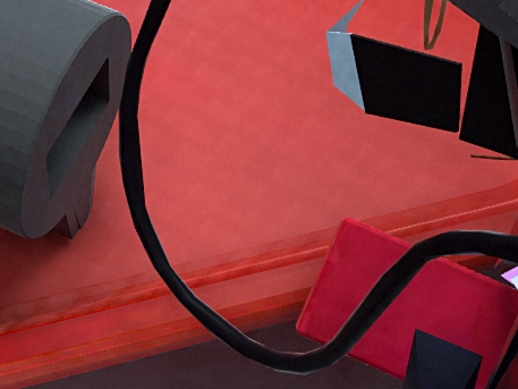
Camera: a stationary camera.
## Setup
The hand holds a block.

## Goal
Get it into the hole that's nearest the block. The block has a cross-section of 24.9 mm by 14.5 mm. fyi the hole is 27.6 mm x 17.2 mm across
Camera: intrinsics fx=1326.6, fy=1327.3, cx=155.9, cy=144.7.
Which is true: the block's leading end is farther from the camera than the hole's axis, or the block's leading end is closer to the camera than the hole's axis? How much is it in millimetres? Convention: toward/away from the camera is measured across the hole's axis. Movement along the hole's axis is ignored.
Farther, 2.8 mm
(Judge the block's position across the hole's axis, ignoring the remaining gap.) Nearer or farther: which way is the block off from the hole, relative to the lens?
Farther
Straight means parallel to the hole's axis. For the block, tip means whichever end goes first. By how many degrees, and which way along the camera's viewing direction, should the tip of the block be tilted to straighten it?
6° away from the camera
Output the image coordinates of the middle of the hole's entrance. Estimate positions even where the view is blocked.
(79, 127)
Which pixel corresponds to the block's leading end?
(319, 273)
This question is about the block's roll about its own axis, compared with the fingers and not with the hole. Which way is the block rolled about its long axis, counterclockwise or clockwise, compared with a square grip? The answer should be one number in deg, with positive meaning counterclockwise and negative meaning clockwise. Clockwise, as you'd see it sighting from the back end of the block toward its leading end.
+9
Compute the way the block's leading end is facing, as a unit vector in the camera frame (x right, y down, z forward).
[-0.91, -0.39, 0.11]
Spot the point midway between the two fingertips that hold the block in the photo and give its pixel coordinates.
(486, 353)
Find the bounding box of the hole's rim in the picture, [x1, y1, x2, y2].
[45, 55, 109, 200]
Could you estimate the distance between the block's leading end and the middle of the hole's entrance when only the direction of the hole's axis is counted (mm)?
56.8 mm
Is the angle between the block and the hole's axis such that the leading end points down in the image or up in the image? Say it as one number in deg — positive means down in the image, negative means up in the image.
-1
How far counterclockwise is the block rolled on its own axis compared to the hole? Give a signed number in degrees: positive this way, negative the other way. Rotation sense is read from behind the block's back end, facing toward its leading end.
+28
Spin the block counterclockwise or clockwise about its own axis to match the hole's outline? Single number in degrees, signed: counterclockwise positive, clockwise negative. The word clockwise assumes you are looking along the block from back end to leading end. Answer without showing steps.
-28
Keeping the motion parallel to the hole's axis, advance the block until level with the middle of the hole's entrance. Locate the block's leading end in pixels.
(66, 166)
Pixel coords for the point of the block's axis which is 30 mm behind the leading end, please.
(459, 334)
